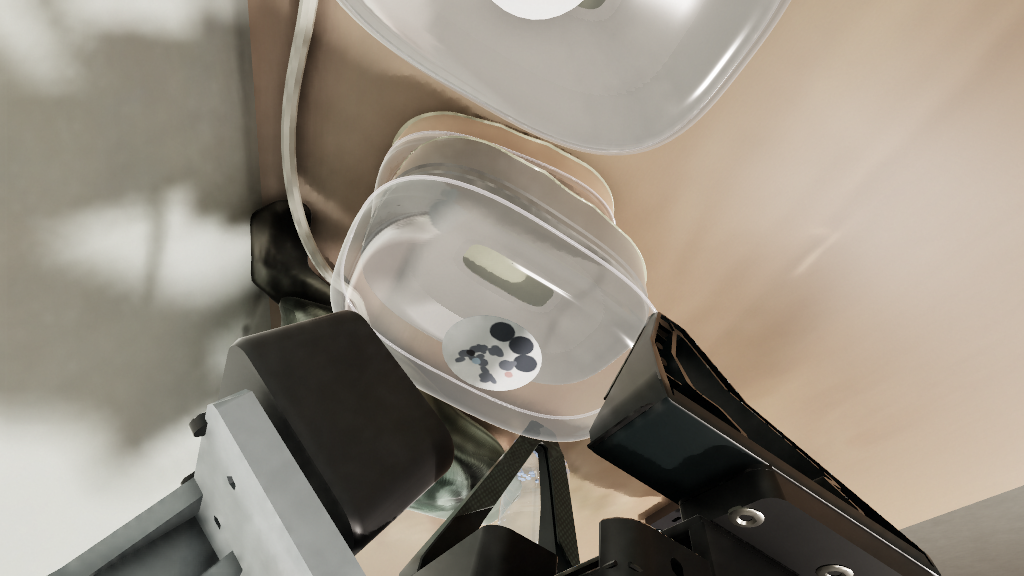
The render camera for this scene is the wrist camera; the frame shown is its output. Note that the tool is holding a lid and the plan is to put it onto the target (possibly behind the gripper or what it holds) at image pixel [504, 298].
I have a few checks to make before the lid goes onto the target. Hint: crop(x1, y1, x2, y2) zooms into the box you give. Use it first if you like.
crop(190, 0, 750, 560)
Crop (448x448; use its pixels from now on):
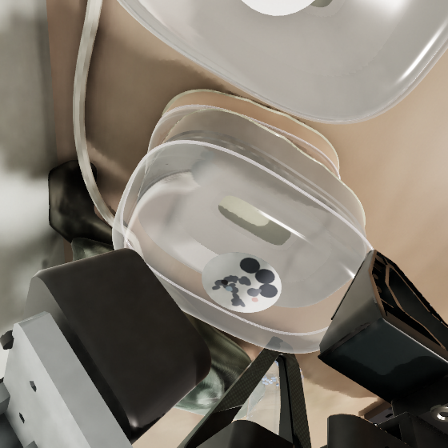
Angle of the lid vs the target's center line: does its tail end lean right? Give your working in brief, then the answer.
Leading end at (248, 255)
20 mm back along its center line: (241, 281)
If it were straight, that would be at (243, 282)
The difference has a component of 1.9 px left
At about 2.1 px/mm, that's 1.9 / 2.1 = 0.9 mm
Its tail end leans asin(0.9 / 20) = 3° that way, so its leading end points right
Final answer: no
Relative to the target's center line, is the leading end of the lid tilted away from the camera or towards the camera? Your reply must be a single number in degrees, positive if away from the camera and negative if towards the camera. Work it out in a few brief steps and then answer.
If it were straight, the lid would be seen about 41° from end-on
It's seen about 39° from end-on
Its tail end leans 41 - 39 = 2° towards the camera, so its leading end points away from the camera
Final answer: 2
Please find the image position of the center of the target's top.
(251, 238)
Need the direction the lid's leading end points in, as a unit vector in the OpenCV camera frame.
[0.14, -0.55, 0.83]
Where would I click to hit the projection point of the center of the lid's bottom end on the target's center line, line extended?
(248, 257)
